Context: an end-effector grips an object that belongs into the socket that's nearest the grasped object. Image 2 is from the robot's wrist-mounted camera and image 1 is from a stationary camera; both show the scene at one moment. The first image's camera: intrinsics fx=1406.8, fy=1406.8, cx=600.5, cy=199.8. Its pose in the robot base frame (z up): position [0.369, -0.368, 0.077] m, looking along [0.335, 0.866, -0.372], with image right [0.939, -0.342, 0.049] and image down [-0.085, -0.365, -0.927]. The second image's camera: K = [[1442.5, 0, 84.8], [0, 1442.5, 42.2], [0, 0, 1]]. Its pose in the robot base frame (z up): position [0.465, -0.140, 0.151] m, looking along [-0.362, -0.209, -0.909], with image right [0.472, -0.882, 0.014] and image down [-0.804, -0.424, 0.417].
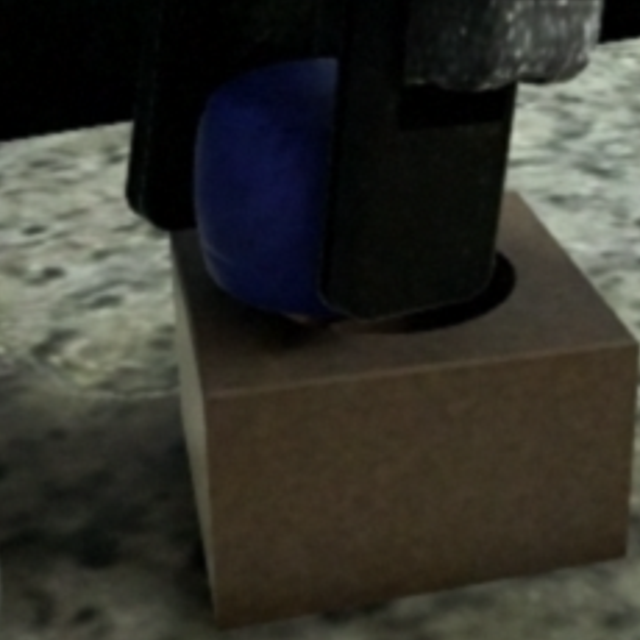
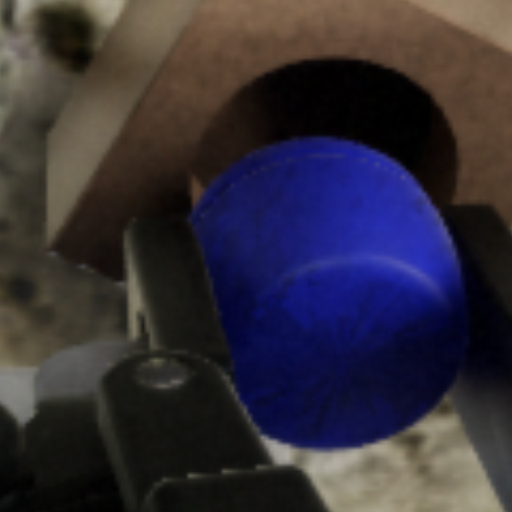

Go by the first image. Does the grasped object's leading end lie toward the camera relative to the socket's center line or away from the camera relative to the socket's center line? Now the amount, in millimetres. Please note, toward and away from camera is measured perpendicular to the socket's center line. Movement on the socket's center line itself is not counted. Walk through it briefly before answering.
The first image: leading end at [333, 265], socket at [388, 275]
The second image: leading end at [305, 239], socket at [324, 178]
Let g be the gap along the axis, d the offset away from the first image's camera, and s the offset to the right in the first image
s ≈ -6.7 mm
In the first image it looks 1.4 mm out along the axis: 0.91 g + 0.42 d + 0.01 s = 1.4
In the second image it looks 6.2 mm out along the axis: 0.52 g - 0.72 d - 0.45 s = 6.2
Solving: g = 2.7 mm, d = -2.4 mm
Final answer: Toward, 2.4 mm
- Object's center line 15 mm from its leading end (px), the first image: [329, 151]
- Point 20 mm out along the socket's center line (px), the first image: [387, 125]
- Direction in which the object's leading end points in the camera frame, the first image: [-0.04, 0.92, 0.39]
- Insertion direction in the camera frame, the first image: [-0.05, 0.93, 0.37]
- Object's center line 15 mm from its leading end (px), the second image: [327, 314]
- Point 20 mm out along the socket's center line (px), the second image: [355, 272]
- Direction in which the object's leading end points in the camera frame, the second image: [-0.02, -0.43, 0.90]
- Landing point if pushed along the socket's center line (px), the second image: [301, 227]
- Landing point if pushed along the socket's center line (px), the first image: [334, 285]
